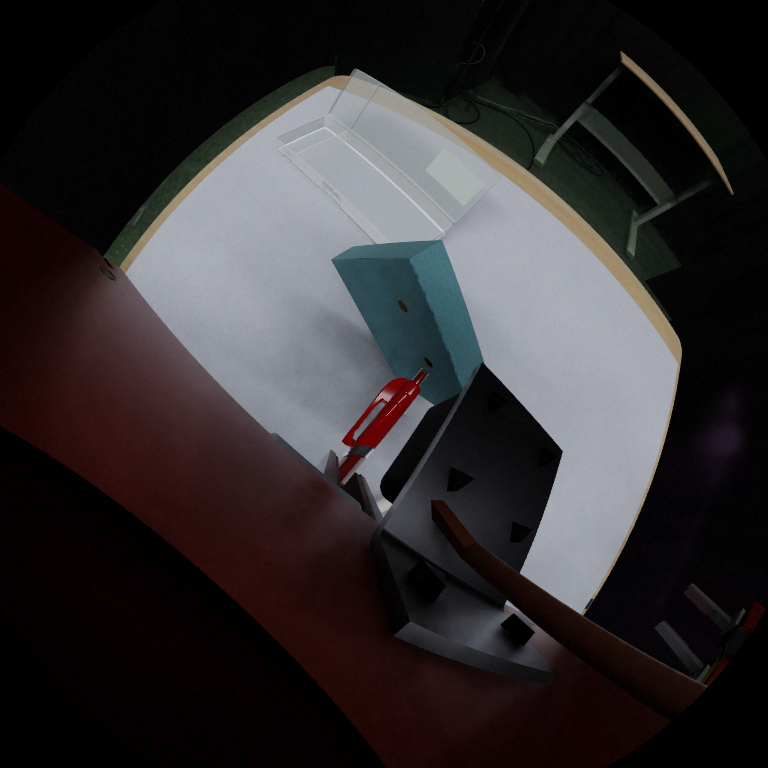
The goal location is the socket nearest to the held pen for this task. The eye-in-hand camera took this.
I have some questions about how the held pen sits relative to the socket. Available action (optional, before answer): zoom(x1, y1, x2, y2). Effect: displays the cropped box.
zoom(360, 320, 460, 420)
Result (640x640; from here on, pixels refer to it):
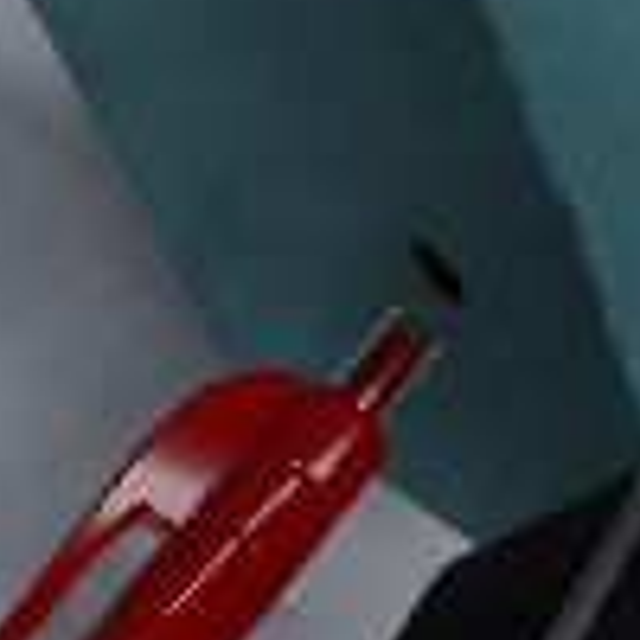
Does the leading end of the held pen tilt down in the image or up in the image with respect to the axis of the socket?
Up
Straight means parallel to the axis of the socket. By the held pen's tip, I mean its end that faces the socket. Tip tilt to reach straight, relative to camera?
7° toward the camera.
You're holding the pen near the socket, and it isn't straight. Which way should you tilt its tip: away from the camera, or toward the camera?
toward
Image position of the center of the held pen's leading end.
(423, 320)
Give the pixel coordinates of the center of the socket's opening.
(438, 272)
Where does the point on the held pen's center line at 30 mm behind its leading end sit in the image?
(219, 573)
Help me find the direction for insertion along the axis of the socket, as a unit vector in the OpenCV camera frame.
[0.78, -0.60, 0.19]
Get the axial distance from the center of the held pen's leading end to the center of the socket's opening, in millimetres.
4.6 mm
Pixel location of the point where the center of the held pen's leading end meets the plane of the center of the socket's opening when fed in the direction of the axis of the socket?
(461, 290)
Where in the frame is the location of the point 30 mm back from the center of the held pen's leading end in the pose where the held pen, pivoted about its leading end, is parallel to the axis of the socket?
(160, 525)
